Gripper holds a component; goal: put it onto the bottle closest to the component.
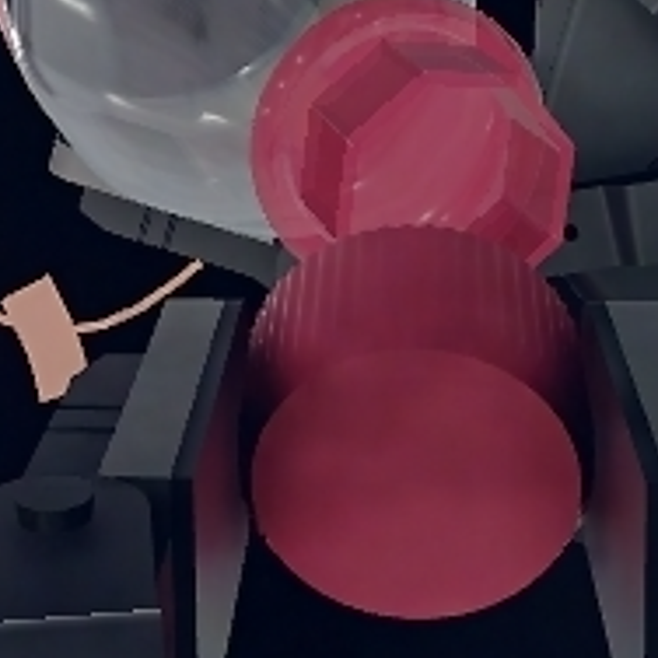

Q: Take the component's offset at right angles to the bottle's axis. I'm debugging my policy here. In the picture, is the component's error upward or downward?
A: Downward

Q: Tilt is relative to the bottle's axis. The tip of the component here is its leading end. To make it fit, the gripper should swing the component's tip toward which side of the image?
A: Left

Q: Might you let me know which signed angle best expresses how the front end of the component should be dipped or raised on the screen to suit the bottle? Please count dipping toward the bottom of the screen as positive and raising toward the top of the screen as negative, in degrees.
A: +12°

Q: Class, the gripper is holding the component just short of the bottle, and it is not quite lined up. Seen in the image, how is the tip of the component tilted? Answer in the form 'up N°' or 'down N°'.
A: up 12°

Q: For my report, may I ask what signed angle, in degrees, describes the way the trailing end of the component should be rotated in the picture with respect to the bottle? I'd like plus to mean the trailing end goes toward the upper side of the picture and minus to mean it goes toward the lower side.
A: +12°

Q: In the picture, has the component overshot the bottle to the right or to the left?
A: It has overshot to the left.

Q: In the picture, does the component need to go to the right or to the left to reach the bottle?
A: It needs to go to the right.
